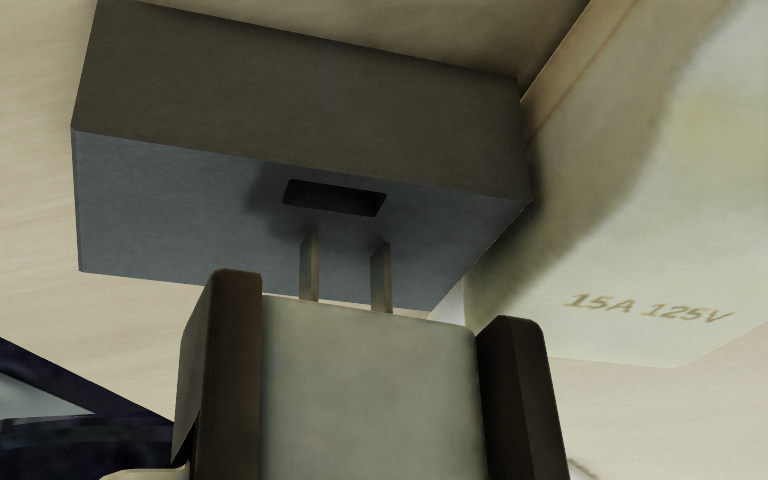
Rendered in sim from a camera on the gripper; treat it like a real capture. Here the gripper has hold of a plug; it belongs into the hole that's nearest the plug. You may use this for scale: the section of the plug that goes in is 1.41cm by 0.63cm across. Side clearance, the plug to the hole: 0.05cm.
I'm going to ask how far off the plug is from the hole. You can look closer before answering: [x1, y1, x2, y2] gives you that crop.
[150, 30, 600, 480]
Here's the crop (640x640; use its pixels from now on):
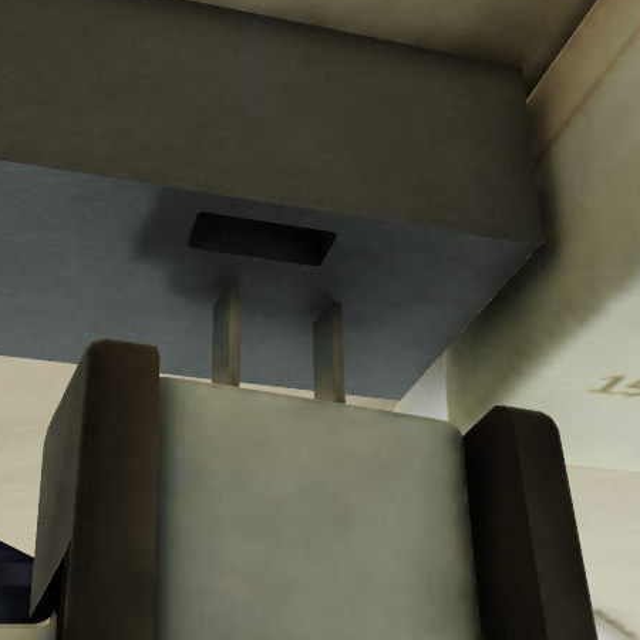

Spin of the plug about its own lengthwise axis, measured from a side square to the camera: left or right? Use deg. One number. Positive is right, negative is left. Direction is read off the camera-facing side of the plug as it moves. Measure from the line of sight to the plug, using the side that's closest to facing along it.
23

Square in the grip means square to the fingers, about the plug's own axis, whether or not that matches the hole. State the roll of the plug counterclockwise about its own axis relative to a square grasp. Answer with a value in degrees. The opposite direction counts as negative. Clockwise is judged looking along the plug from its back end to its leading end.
-2

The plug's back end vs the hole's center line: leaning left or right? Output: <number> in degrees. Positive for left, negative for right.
-1

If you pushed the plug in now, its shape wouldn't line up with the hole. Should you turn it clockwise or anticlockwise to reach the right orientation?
Turn it anticlockwise.

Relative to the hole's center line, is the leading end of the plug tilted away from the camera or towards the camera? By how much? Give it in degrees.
0 degrees

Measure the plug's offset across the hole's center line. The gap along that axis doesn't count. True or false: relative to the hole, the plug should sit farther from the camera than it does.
False

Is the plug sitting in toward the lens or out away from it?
out
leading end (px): [277, 303]
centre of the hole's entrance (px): [261, 240]
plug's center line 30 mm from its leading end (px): [278, 558]
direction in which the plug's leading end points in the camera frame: [-0.03, -0.88, 0.48]
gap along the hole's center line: 1.0 mm
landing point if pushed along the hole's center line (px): [277, 296]
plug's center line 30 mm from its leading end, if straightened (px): [275, 558]
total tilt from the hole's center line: 1 degree
